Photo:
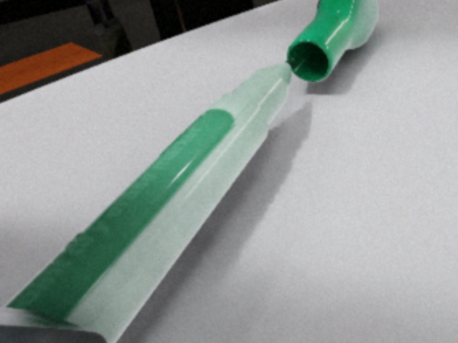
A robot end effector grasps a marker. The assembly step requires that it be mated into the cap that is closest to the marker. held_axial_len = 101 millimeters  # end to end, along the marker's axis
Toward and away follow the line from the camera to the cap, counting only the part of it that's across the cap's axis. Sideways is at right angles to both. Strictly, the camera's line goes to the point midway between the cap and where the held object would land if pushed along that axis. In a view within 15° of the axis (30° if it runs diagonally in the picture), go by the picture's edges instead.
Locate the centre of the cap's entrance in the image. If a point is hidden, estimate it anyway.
(308, 61)
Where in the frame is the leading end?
(293, 58)
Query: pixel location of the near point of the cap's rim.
(319, 47)
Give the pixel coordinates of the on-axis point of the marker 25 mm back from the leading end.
(239, 120)
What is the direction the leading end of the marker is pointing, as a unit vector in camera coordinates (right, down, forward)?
[0.38, -0.42, 0.83]
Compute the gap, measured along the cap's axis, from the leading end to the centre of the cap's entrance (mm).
2.5
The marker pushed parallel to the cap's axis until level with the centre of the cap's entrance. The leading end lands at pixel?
(298, 53)
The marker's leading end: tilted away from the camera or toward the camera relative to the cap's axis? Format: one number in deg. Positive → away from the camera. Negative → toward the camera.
1.2
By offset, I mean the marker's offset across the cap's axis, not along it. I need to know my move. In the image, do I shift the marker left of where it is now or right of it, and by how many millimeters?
Right of it, 2.8 mm
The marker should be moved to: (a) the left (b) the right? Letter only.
b
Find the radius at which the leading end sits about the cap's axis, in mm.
2.8
